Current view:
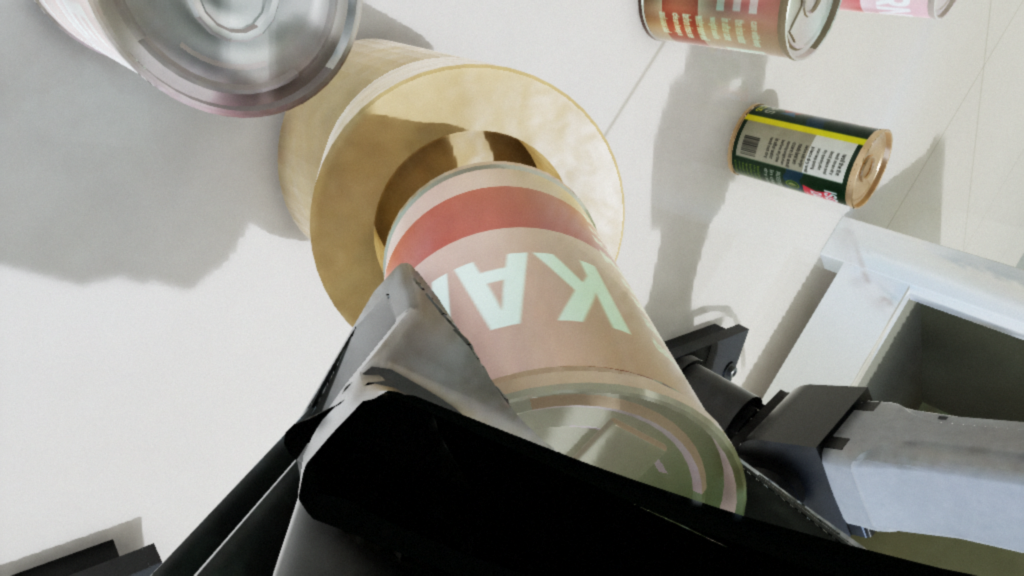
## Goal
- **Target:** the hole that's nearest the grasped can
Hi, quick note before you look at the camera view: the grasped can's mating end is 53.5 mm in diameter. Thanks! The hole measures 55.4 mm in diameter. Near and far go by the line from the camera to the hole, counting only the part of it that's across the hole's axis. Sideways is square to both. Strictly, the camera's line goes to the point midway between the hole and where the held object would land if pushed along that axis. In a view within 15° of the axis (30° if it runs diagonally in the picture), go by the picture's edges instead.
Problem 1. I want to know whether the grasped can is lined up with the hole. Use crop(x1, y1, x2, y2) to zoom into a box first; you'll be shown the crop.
crop(280, 60, 720, 500)
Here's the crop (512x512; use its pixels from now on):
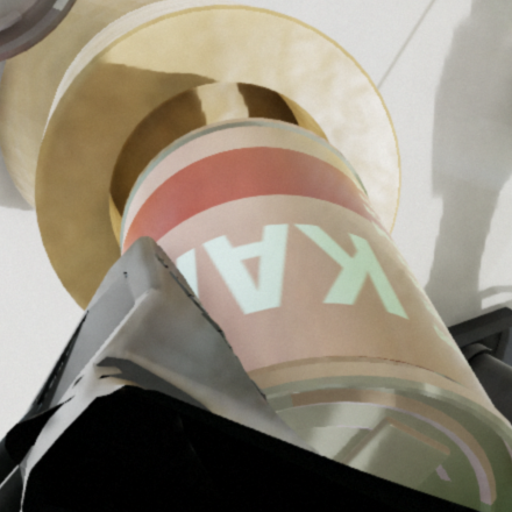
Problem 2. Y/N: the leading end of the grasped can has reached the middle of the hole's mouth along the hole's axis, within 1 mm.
no
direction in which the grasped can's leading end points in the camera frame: [-0.13, -0.49, 0.86]
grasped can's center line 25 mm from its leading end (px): (262, 301)
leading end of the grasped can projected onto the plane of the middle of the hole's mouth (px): (231, 210)
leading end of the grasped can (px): (248, 238)
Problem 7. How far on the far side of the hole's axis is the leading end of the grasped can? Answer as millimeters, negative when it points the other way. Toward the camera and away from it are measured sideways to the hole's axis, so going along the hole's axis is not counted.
+2.4
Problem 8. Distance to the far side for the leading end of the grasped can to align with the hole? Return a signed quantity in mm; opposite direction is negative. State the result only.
-2.4
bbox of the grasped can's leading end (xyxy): [121, 117, 370, 340]
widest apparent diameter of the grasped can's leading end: 251 px
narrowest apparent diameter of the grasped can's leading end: 221 px
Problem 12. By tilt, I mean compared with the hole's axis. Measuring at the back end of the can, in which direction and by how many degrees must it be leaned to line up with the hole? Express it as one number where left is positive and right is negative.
-8°
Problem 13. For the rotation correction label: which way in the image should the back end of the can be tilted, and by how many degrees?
Right, 8°
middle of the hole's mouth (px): (229, 201)
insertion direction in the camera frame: [-0.23, -0.38, 0.90]
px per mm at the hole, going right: 4.2
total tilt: 9°
